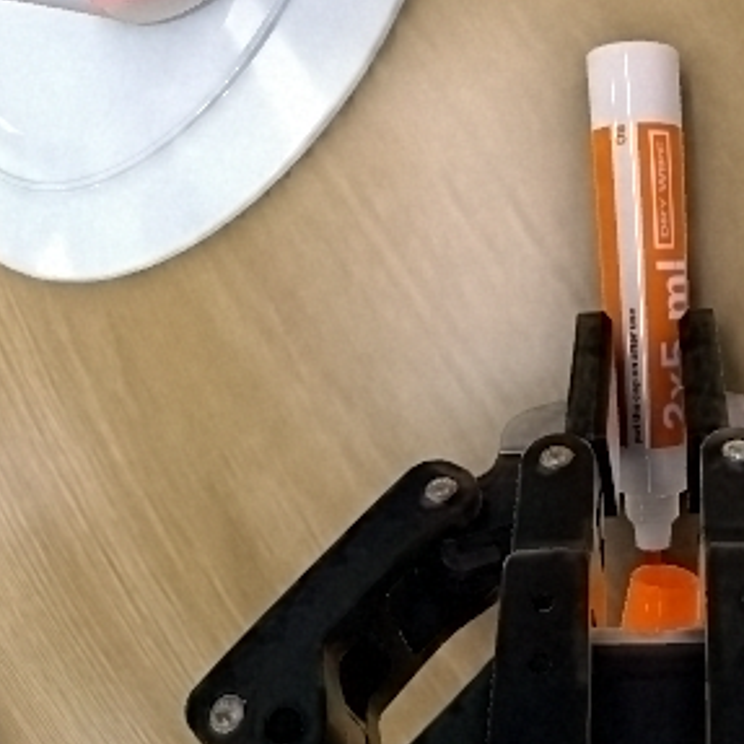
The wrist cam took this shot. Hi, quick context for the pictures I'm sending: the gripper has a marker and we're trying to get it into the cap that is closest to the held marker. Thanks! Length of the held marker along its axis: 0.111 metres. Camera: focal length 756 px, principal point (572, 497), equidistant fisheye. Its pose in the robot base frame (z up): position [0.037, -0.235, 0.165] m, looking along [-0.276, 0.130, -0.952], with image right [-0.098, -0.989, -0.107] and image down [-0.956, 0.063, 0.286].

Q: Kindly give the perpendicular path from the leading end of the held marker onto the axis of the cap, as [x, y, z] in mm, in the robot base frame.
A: [-0.4, -2.8, 0.2]

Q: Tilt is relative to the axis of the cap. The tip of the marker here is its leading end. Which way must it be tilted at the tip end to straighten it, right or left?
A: left
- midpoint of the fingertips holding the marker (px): (647, 348)
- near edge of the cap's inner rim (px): (664, 588)

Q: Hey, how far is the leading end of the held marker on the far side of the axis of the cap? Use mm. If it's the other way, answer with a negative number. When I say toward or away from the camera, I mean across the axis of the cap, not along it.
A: 0.0

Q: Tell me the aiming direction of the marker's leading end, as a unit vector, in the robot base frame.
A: [-1.00, 0.05, -0.01]
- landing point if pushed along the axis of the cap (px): (652, 575)
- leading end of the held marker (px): (653, 568)
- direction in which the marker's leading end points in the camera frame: [0.05, 0.96, 0.29]
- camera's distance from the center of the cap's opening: 16.9 cm
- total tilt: 6.4 degrees
